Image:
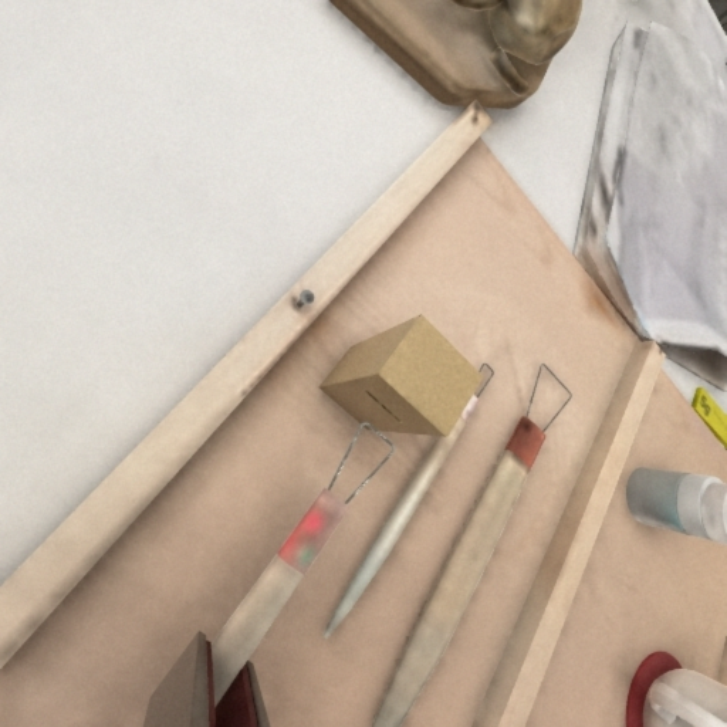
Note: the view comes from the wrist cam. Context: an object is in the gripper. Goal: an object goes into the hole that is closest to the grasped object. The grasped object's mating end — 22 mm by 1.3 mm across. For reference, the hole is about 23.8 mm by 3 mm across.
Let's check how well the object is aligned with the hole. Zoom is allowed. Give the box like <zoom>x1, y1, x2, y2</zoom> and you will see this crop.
<zoom>210, 370, 510, 670</zoom>
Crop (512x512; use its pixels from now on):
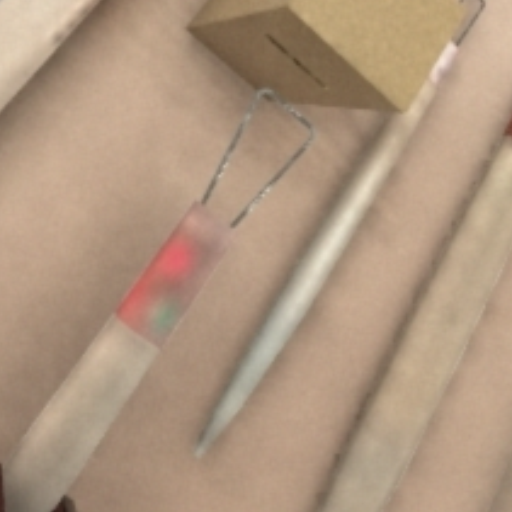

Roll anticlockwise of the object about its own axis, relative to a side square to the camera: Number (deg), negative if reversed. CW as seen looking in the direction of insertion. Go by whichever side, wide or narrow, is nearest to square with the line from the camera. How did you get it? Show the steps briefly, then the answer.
Across its leading end, its midline runs from [265, 84] to [317, 130]
Square to the camera, that would run from [262, 86] to [322, 129]
So it's rolled about 23° clockwise
=> -23

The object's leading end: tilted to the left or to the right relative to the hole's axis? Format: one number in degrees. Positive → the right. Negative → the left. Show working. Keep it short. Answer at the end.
Leading end at [291, 107]
50 mm back along its center line: [180, 267]
If it were straight, that would be at [181, 268]
The difference has a component of 1.4 px to the left
At about 4.02 px/mm, that's 1.4 / 4.02 = 0.3 mm
Its rear end leans asin(0.3 / 50) = 0° that way
=> 0

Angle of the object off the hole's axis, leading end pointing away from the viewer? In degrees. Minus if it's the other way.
-1

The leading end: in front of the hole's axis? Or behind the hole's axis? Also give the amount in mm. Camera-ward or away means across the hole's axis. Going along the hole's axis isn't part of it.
Unclear from this view: somewhere between 2.0 mm behind and 12.0 mm behind. I'd look again from closer, or from another side.
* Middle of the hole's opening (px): [296, 62]
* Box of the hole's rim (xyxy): [263, 34, 329, 89]
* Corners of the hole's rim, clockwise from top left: [263, 34], [268, 34], [329, 89], [324, 88]
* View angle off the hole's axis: 73°
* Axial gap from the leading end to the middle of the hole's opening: 9.7 mm
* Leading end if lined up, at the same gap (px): [277, 90]
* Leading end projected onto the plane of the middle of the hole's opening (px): [310, 80]
